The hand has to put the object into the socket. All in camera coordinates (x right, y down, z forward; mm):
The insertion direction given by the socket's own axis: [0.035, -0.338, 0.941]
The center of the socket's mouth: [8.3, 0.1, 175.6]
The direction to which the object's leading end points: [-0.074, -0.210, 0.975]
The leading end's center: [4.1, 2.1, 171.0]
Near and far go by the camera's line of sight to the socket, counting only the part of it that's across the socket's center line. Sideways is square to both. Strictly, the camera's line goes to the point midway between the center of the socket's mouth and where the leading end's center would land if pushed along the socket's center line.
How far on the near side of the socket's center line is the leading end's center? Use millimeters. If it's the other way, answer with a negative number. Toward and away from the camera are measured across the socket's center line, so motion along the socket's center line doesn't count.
-0.3
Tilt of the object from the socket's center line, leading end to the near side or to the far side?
far side
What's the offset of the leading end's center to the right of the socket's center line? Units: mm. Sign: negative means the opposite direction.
-4.0
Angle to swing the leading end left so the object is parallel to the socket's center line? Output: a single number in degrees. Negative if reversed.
-6
